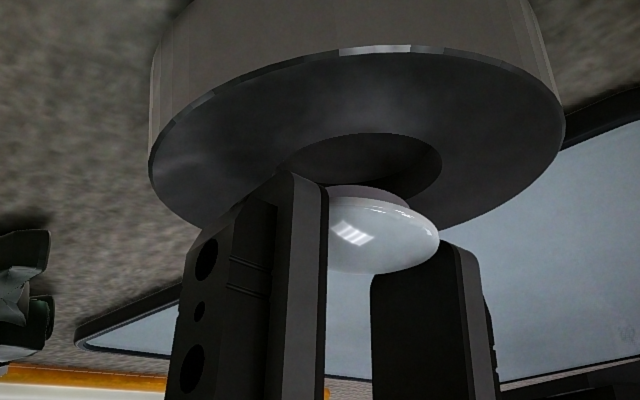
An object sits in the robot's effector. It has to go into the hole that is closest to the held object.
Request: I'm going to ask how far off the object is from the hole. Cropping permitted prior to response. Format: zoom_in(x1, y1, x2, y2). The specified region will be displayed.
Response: zoom_in(220, 90, 500, 370)
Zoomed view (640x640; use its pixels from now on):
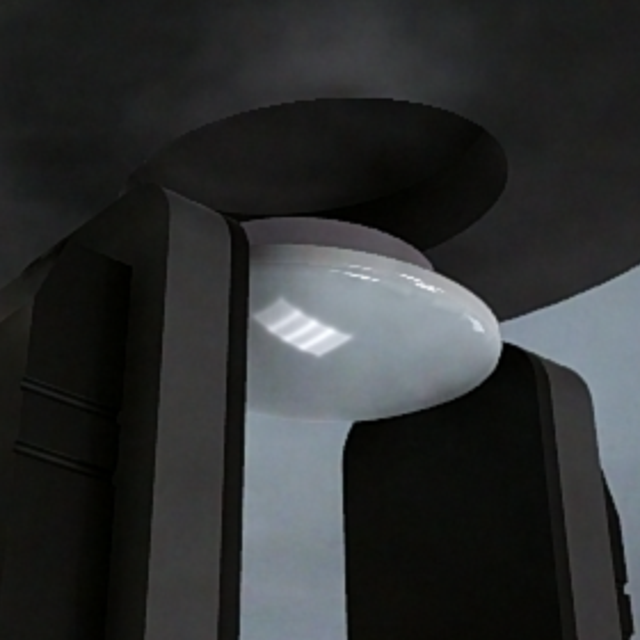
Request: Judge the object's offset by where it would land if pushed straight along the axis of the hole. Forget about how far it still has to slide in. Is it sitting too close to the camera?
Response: No
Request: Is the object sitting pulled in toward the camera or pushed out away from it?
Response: Pushed out away from the camera, 3 mm.
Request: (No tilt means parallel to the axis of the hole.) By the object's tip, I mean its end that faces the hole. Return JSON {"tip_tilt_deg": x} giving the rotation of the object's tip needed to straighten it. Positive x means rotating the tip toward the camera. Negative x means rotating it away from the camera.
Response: {"tip_tilt_deg": 1.8}
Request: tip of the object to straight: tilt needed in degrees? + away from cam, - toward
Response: -1.8°
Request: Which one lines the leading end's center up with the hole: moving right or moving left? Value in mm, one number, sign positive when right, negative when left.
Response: +1
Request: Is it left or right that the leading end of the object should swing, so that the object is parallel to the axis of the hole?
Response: Left
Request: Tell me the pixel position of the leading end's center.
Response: (311, 273)
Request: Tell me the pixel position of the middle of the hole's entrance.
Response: (312, 199)
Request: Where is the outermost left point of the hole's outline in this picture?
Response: (119, 223)
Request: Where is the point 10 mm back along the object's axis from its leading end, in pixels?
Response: (301, 393)
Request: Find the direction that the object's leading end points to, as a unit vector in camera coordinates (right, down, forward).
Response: [0.10, -0.90, 0.43]
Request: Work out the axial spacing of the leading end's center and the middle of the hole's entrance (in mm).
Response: 5 mm
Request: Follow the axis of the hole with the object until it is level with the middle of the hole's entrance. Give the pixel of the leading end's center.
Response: (305, 220)
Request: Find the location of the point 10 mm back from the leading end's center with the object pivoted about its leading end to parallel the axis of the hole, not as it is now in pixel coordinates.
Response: (326, 393)
